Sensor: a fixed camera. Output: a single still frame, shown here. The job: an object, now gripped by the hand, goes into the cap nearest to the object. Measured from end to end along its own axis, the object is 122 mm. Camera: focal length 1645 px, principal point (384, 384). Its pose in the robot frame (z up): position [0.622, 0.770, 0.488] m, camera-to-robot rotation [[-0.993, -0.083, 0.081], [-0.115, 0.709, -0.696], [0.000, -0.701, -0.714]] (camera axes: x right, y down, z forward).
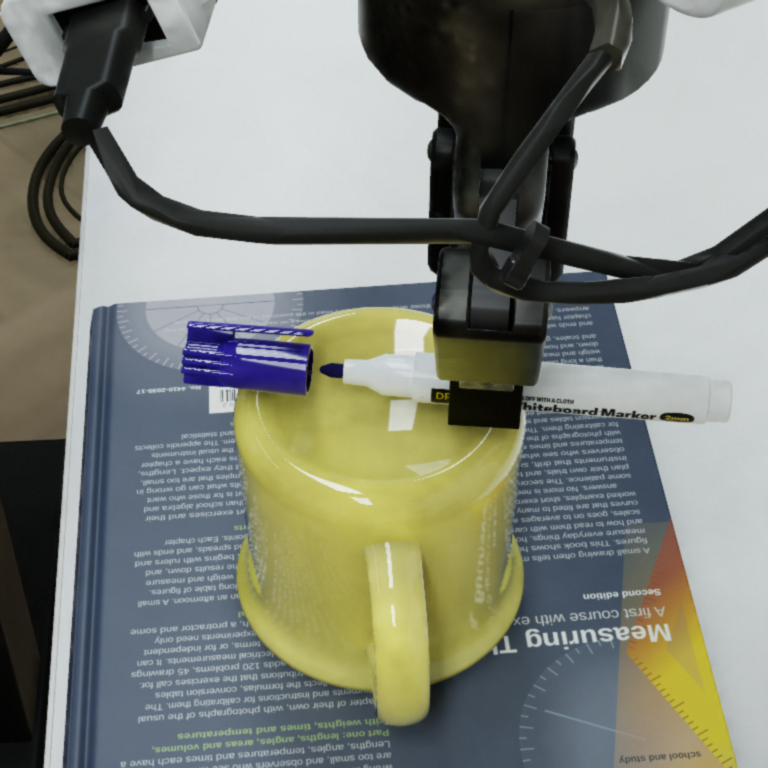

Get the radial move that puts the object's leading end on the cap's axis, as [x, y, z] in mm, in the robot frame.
[0.0, 1.5, 0.6]
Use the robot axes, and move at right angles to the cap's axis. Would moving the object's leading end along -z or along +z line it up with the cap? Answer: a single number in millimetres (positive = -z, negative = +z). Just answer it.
-0.6
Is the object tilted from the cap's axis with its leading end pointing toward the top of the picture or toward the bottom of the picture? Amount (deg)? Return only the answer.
down, 1.1 degrees
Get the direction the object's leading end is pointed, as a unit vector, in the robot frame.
[1.00, 0.02, 0.01]
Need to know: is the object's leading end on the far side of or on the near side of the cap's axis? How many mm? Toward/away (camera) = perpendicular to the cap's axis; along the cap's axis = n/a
Can't tell exactly from this view: probably between 5.0 mm to the near side and 7.0 mm to the far side. I'd look again from closer, or from another side.
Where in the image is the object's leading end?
(319, 369)
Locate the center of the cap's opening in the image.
(309, 370)
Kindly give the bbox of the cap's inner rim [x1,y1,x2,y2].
[306, 348, 312, 392]
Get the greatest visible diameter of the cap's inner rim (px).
44 px
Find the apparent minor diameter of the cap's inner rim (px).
5 px
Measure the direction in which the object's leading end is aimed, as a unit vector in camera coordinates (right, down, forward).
[-0.99, -0.08, 0.06]
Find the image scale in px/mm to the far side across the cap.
0.4
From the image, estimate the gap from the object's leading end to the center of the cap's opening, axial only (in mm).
2.7 mm
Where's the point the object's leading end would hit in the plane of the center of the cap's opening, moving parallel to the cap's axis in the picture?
(310, 368)
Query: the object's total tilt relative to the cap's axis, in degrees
1.1 degrees
